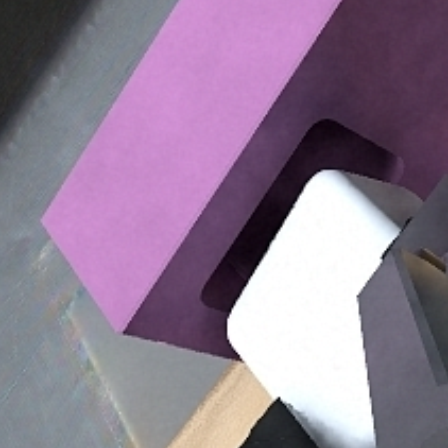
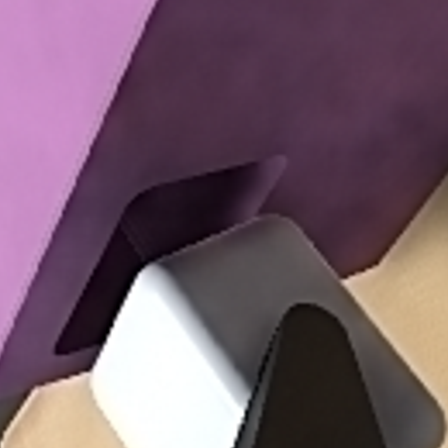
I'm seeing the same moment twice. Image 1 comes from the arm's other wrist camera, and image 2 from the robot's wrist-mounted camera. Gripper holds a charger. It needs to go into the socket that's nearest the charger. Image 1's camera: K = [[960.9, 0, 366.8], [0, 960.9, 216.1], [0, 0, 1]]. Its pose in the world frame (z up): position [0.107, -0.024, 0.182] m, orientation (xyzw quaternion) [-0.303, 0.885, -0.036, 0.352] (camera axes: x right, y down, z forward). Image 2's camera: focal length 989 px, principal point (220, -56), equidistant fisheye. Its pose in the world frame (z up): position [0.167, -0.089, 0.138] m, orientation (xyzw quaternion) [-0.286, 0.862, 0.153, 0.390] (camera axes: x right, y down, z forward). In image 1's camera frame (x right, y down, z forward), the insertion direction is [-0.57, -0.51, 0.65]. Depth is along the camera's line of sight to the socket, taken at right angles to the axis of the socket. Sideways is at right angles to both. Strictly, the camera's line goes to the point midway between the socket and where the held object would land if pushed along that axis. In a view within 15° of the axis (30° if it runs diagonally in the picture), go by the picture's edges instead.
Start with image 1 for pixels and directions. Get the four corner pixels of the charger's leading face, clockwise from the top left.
(311, 162), (396, 185), (307, 328), (218, 321)

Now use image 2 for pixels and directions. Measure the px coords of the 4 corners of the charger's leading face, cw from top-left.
(134, 259), (274, 200), (203, 318), (82, 373)

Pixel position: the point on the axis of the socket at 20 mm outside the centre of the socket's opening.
(248, 382)

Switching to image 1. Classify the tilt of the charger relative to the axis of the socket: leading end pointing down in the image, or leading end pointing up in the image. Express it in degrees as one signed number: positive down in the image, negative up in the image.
-1

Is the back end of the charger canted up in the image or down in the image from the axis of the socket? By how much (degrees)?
1 degree down

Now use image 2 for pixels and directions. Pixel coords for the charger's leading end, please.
(173, 293)

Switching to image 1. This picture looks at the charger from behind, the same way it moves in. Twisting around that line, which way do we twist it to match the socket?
Clockwise.

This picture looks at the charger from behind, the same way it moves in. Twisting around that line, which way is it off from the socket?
Counterclockwise.

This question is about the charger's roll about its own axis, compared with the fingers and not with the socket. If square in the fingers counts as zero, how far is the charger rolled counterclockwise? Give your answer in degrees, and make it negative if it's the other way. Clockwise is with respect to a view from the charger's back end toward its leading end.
7

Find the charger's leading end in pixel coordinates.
(309, 252)

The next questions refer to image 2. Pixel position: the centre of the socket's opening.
(166, 262)

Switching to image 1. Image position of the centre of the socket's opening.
(306, 230)

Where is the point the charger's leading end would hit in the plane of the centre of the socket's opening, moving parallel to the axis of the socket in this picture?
(298, 241)

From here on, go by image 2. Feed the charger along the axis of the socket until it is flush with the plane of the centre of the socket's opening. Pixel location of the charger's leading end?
(159, 272)

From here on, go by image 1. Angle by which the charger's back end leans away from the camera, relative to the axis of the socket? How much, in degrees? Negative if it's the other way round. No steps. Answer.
4

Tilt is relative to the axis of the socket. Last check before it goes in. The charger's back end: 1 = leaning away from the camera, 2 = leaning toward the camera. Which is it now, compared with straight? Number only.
1

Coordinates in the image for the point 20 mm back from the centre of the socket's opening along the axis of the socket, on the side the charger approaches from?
(372, 295)

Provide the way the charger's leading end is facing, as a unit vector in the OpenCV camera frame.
[-0.58, -0.56, 0.60]

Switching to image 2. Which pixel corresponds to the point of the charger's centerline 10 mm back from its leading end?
(215, 352)

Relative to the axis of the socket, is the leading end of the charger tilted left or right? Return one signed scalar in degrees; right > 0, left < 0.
-1
